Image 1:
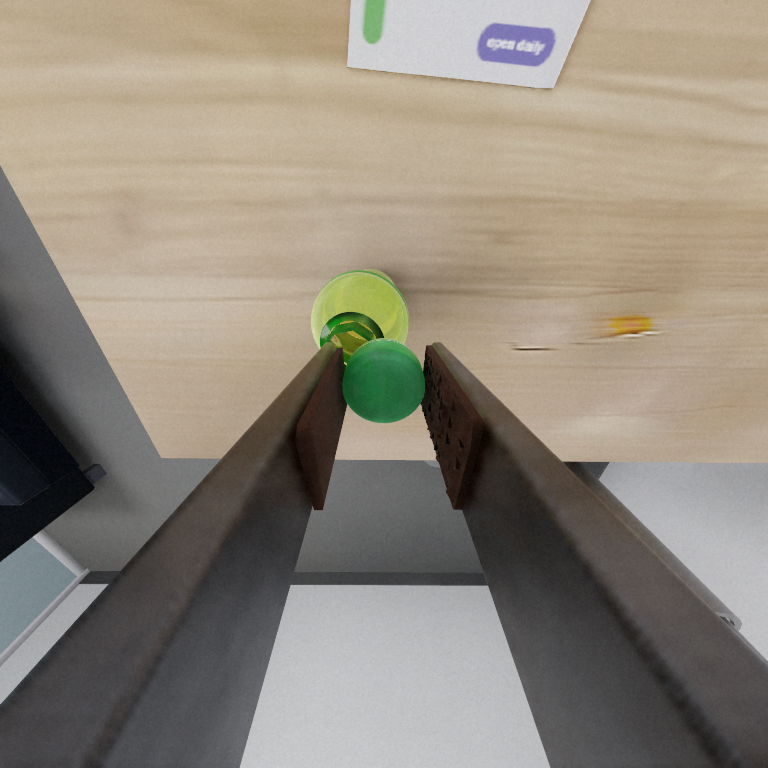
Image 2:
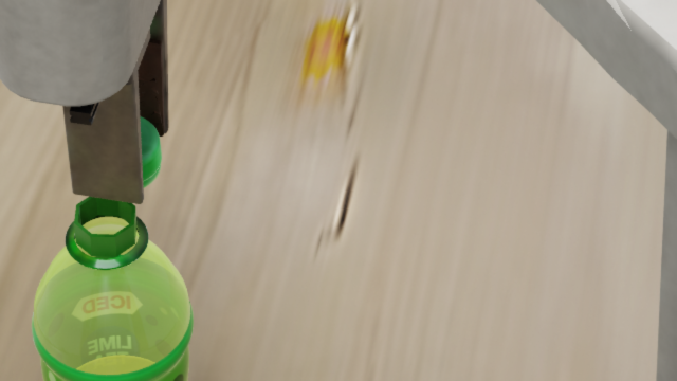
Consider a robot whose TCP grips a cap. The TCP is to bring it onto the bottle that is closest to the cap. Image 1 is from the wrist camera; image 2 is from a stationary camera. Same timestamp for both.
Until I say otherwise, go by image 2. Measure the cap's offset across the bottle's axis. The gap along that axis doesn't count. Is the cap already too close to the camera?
No
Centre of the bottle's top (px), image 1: (349, 354)
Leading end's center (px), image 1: (383, 373)
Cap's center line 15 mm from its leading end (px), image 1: (383, 390)
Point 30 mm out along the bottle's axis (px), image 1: (337, 385)
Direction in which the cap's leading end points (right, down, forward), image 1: [-0.01, -0.44, 0.90]
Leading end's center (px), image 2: (123, 166)
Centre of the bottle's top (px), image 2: (105, 214)
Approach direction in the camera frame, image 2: [-0.04, 0.69, 0.72]
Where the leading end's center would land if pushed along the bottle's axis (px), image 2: (124, 187)
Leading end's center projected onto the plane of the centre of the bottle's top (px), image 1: (383, 362)

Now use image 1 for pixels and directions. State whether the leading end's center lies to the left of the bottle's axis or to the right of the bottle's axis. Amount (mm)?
Right, 15.7 mm
